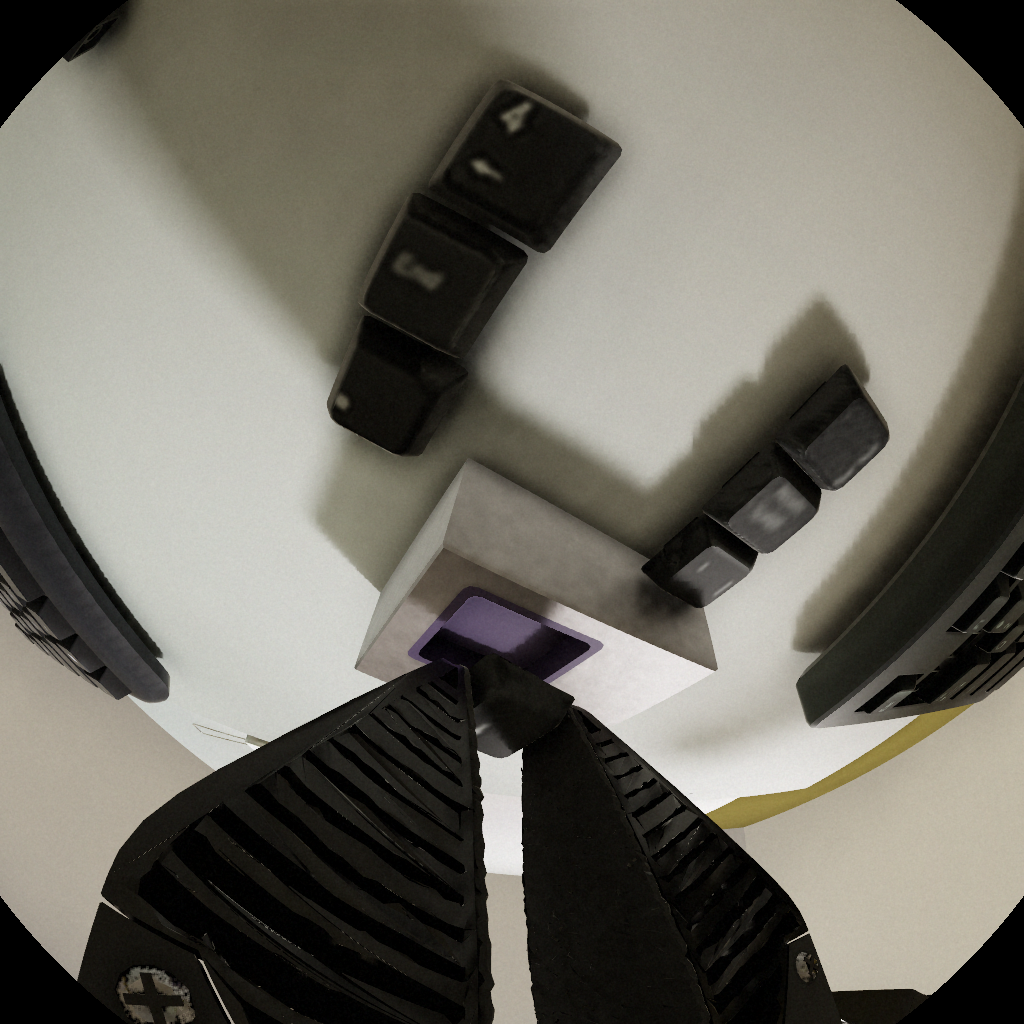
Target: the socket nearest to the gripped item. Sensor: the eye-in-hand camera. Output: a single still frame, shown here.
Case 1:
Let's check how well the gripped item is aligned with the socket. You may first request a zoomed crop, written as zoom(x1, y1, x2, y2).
zoom(400, 490, 690, 780)
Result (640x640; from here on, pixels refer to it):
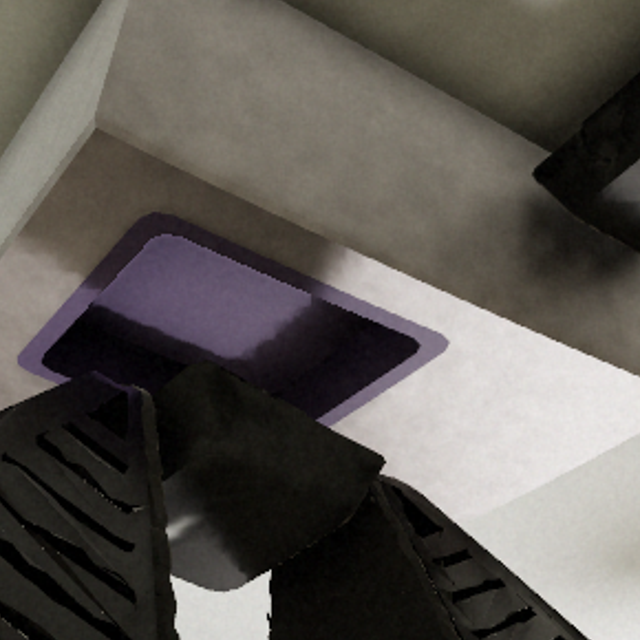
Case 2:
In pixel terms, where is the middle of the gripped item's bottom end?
x=215, y=421
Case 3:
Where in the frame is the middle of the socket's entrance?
x=221, y=358
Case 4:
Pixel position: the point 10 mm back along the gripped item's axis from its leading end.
x=218, y=528
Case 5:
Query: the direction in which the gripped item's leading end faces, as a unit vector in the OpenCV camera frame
[-0.04, -0.46, 0.89]
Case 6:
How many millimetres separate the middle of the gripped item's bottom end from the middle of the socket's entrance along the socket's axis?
6.8 mm
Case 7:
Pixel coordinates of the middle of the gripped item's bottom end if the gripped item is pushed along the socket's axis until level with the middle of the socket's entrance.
x=224, y=348
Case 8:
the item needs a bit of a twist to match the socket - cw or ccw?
ccw
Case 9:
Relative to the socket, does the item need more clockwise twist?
No.
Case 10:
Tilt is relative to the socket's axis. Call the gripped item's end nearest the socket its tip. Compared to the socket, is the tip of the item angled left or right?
Left.
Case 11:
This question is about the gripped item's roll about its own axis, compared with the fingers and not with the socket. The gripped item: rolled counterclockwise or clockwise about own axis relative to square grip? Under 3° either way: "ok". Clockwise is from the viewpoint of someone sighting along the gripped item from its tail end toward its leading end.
clockwise
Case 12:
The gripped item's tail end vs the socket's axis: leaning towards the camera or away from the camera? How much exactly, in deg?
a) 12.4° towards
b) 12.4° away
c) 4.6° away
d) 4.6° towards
a
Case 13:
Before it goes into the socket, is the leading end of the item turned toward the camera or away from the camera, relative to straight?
away
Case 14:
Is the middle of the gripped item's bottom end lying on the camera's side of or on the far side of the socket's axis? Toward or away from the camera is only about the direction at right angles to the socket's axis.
camera's side
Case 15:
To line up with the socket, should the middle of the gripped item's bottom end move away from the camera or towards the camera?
away
